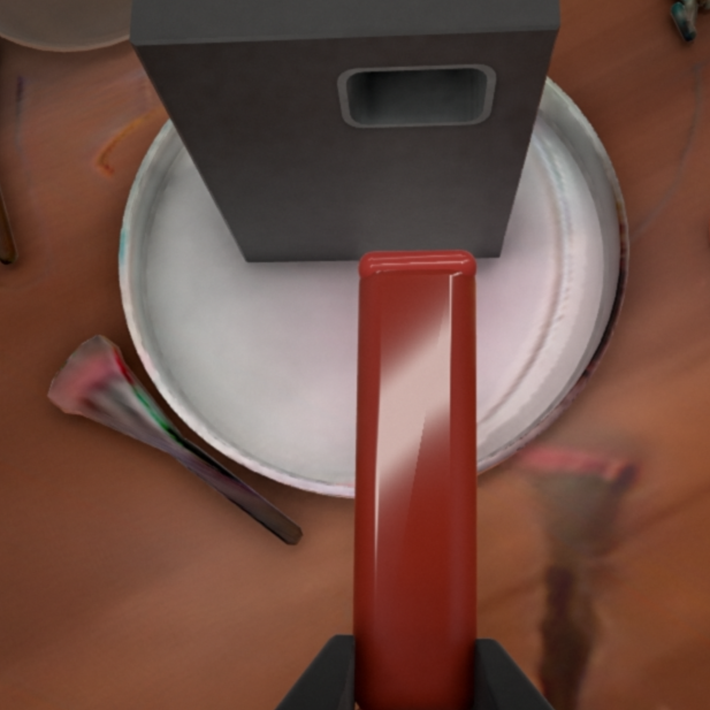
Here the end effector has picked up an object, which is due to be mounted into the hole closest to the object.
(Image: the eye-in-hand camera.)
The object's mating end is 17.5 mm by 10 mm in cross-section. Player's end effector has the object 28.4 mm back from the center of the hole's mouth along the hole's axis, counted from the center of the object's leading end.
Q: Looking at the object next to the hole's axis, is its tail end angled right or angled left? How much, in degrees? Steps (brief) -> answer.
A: Leading end at [417, 257]
50 mm back along its center line: [414, 595]
If it were straight, that would be at [419, 596]
The difference has a component of 4.6 px left
At about 7.13 px/mm, that's 4.6 / 7.13 = 0.6 mm
Its tail end leans asin(0.6 / 50) = 1° that way, so its leading end points right
Answer: 1° left

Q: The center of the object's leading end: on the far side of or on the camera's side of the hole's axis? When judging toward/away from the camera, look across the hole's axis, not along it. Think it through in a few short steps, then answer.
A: Leading end at [417, 257], hole at [416, 98]
Gap along the axis ≈ 28.4 mm
Pushed straight in, it lands at [416, 89]
Its miss has a component of 9.0 px towards the camera
Scale that way ≈ 3.74 px/mm
Offset = 9.0 / 3.74 = 2.4 mm
Answer: camera's side

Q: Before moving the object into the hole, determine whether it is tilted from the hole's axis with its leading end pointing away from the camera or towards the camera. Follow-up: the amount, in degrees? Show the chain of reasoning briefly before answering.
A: If it were straight, the object would be seen about 67° from end-on
It's seen about 70° from end-on
Its tail end leans 70 - 67 = 3° away from the camera, so its leading end points towards the camera
Answer: 3° towards
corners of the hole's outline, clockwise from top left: [344, 72], [489, 67], [481, 121], [351, 125]
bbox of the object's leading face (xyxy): [358, 245, 476, 269]
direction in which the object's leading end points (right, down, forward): [0.02, -0.99, 0.14]
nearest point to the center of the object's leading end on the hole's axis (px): [417, 264]
